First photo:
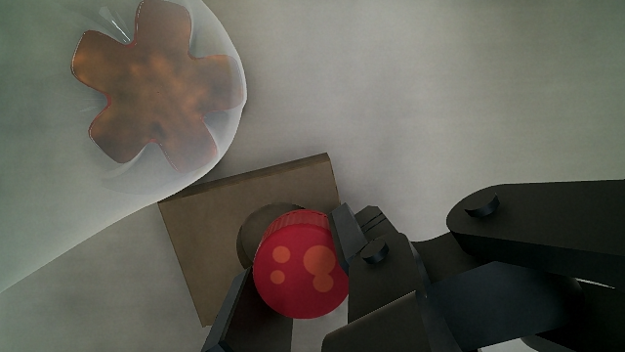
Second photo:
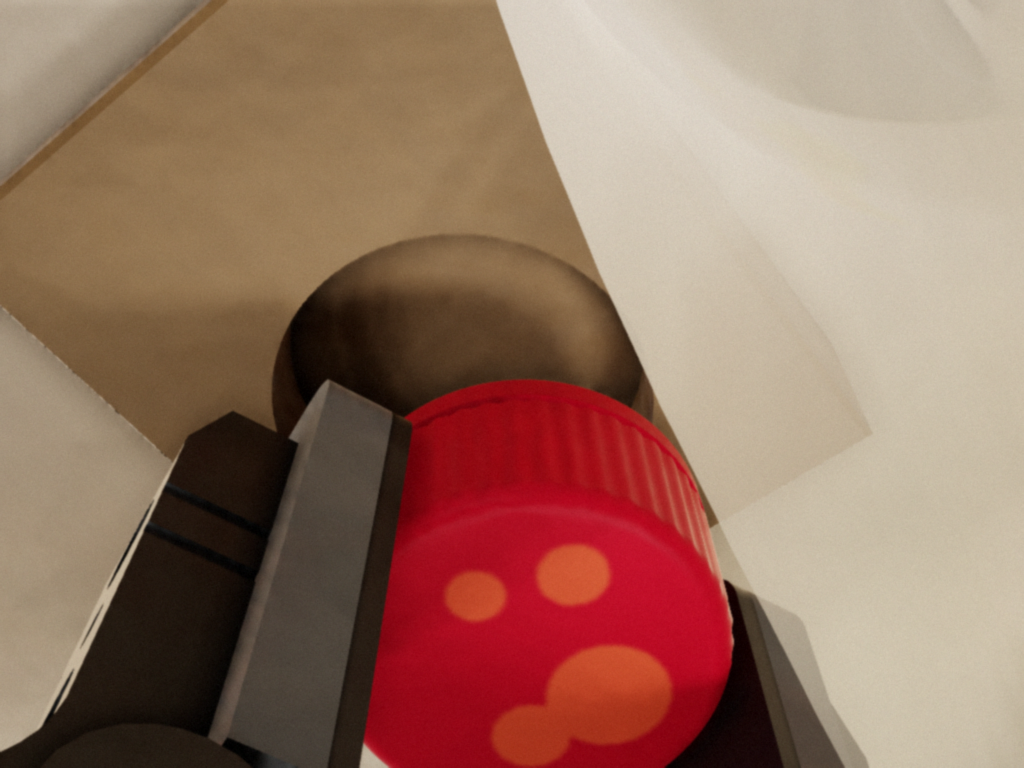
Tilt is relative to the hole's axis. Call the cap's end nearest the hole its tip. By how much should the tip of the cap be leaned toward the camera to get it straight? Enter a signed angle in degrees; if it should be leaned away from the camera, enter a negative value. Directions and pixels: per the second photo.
4.1°

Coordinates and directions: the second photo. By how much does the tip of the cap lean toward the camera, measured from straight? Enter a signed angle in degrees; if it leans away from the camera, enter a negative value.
-4.1°

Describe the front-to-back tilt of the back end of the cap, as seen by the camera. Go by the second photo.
Leaning toward the camera

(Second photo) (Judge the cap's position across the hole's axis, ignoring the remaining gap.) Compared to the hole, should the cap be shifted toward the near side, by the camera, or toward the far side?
Toward the near side, 6 mm.

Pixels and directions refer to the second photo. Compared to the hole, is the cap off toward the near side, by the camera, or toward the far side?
Toward the far side, 6 mm.

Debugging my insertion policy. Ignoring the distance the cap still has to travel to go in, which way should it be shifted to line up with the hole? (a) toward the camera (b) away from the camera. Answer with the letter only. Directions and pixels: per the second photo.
a

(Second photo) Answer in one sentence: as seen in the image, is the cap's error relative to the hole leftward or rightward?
Its error is rightward.

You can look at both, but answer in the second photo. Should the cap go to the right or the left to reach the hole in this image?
The left

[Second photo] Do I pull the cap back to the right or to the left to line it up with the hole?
left
